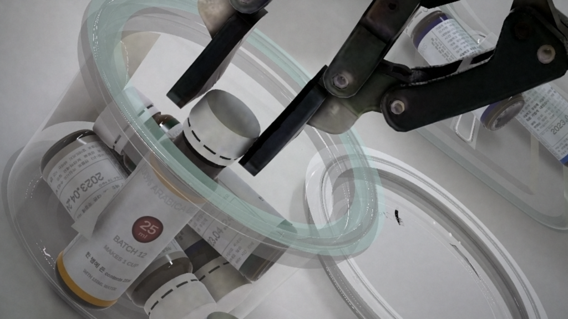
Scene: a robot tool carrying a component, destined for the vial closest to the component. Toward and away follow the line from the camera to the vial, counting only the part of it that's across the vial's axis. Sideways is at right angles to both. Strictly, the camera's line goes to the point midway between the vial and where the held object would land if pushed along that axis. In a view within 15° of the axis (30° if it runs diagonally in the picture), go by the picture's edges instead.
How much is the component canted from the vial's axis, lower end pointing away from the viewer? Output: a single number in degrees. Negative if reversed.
0
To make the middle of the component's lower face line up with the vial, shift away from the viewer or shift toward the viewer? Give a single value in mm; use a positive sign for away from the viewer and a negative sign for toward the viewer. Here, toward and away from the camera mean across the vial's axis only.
+1.6
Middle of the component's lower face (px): (209, 141)
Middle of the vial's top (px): (205, 146)
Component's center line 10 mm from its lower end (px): (227, 120)
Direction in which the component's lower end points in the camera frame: [-0.60, 0.66, 0.45]
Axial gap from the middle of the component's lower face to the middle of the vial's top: 3.0 mm
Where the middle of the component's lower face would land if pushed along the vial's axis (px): (203, 148)
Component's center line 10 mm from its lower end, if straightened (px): (227, 120)
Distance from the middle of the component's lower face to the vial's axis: 1.6 mm
